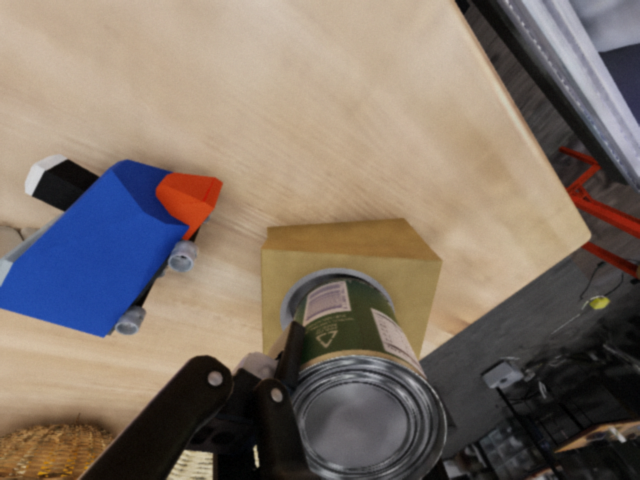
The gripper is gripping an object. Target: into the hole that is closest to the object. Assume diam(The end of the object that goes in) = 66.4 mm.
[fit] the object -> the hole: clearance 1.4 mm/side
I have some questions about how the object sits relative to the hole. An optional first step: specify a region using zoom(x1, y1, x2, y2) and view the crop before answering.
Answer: zoom(150, 150, 480, 480)
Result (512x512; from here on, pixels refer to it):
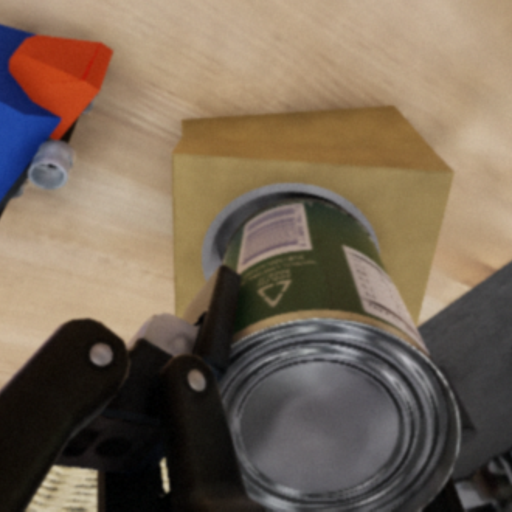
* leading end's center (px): [300, 271]
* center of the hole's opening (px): [289, 263]
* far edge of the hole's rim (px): [294, 325]
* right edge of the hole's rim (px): [370, 259]
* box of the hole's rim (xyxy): [210, 191, 370, 325]
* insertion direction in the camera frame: [0.03, -0.35, 0.94]
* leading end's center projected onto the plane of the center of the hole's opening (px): [299, 264]
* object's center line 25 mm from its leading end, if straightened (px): [304, 316]
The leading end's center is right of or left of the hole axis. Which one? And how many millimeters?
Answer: right, 4.3 mm
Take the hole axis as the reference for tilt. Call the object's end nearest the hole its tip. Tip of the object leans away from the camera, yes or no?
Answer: Yes
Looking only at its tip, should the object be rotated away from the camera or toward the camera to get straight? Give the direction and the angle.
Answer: Toward the camera, 8°
